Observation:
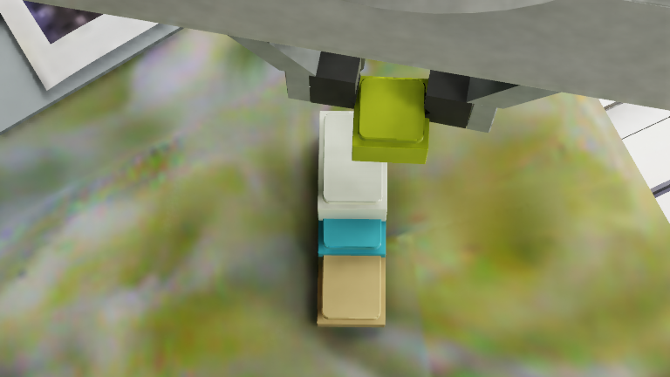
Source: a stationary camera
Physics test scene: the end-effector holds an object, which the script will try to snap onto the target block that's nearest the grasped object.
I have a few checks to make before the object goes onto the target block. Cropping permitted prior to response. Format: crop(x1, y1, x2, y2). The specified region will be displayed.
crop(280, 10, 520, 250)
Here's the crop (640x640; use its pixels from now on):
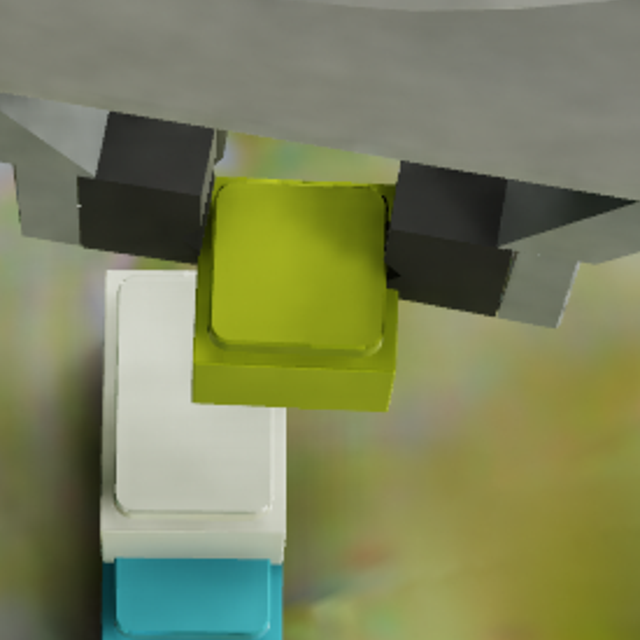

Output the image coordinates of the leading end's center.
(293, 316)

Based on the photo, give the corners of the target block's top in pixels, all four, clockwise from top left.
(116, 272), (275, 274), (274, 515), (111, 513)

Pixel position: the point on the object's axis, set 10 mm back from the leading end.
(298, 270)

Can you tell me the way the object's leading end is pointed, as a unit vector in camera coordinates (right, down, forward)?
[0.00, 0.31, 0.95]

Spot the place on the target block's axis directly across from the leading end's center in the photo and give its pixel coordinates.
(195, 325)

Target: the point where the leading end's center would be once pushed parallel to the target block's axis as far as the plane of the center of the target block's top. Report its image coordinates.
(287, 384)

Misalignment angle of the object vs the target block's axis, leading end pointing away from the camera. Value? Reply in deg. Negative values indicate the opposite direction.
0

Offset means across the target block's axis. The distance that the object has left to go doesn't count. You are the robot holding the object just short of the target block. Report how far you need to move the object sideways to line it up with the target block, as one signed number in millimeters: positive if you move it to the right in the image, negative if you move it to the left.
-7.9 mm

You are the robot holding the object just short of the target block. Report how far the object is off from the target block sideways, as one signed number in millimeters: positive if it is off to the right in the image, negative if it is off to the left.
+7.9 mm

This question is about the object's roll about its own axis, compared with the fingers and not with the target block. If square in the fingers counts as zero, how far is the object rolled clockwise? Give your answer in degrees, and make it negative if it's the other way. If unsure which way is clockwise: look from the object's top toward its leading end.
-8

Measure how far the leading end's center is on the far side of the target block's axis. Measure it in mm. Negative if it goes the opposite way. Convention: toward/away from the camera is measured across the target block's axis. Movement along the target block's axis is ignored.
1.2

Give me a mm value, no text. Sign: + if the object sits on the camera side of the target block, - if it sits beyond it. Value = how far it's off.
-1.2

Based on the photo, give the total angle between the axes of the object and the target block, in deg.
1°
